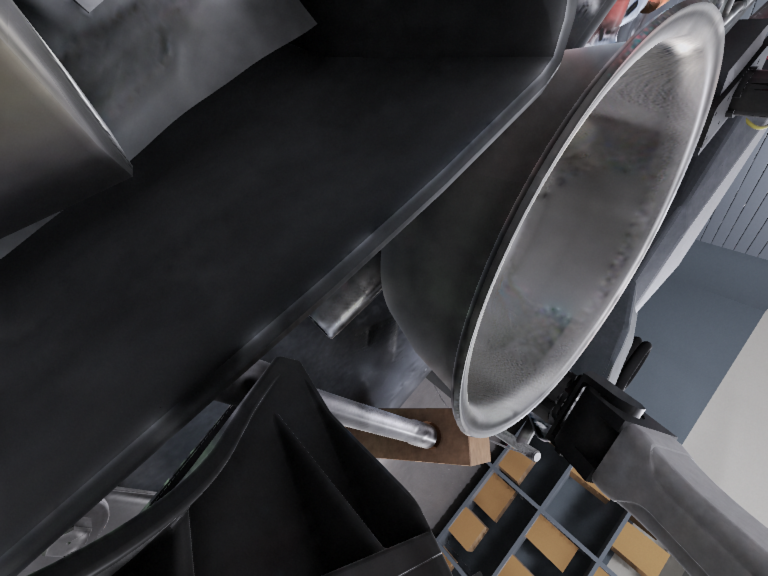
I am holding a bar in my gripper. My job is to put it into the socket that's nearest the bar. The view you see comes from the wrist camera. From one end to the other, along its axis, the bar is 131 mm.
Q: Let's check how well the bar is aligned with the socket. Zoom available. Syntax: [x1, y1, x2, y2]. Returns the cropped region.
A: [360, 390, 460, 490]
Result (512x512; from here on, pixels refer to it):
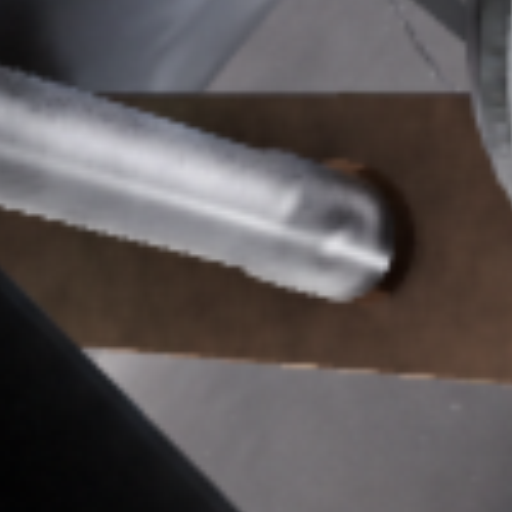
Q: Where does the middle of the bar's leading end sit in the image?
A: [341, 232]
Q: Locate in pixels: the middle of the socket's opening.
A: [350, 228]
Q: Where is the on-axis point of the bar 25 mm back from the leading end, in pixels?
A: [202, 190]
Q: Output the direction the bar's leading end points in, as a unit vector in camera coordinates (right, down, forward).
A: [0.65, 0.44, 0.62]
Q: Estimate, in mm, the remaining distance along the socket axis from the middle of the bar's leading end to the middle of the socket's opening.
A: 3 mm
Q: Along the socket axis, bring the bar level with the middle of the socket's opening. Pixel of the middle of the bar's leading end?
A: [354, 232]
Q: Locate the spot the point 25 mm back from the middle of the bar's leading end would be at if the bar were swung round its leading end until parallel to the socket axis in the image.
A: [226, 238]
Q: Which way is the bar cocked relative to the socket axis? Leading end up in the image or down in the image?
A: down
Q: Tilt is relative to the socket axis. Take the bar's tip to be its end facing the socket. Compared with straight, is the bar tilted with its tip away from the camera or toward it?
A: It's tilted with its tip toward the camera.
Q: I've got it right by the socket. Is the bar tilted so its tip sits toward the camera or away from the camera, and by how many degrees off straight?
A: Tip toward the camera, 7°
